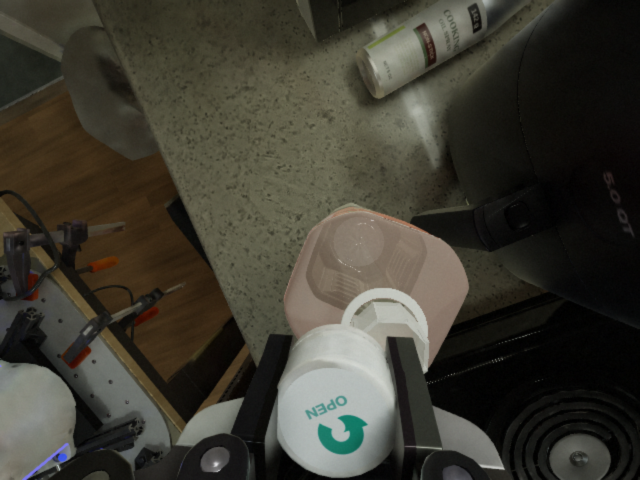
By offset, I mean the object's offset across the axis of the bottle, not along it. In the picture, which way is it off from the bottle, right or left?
left
